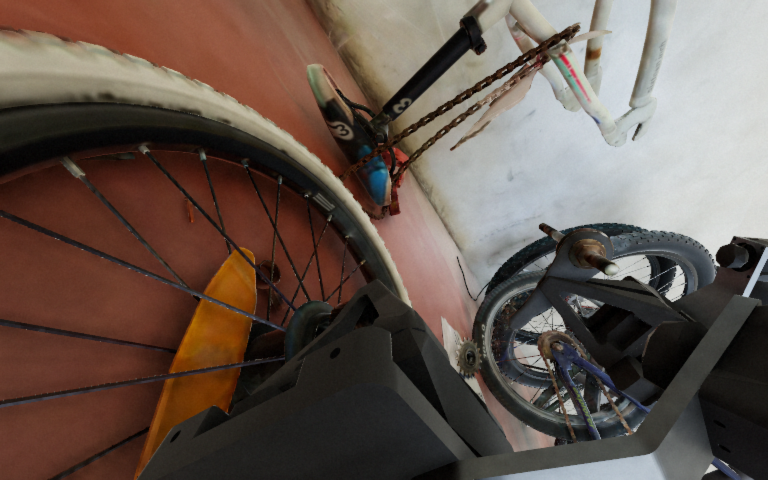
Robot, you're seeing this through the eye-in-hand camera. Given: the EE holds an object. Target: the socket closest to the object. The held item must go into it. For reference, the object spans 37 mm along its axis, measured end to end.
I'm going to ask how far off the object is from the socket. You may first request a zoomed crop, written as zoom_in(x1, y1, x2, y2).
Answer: zoom_in(260, 260, 430, 430)
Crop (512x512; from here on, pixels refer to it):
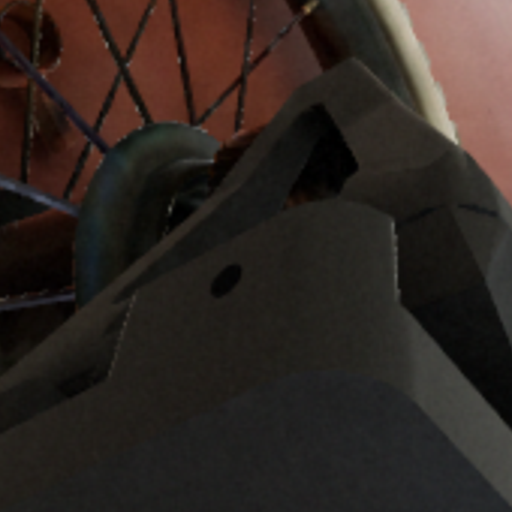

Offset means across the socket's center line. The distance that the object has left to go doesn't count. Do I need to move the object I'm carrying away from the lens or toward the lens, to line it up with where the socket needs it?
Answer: I need to move it toward the lens.

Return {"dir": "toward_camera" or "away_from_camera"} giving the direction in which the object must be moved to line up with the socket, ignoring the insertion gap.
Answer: {"dir": "toward_camera"}

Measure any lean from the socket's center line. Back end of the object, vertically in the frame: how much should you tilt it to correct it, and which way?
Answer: 3°, up

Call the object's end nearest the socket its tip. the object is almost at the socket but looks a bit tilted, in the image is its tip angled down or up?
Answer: its tip is angled up.

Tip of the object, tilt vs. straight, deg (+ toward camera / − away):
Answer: -9°

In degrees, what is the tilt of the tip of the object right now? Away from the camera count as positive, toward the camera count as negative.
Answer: +9°
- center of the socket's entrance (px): (228, 256)
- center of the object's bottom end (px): (246, 191)
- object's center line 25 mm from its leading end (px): (340, 167)
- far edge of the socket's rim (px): (277, 239)
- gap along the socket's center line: 4 mm
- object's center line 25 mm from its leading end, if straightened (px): (349, 157)
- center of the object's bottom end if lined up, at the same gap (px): (244, 252)
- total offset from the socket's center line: 12 mm
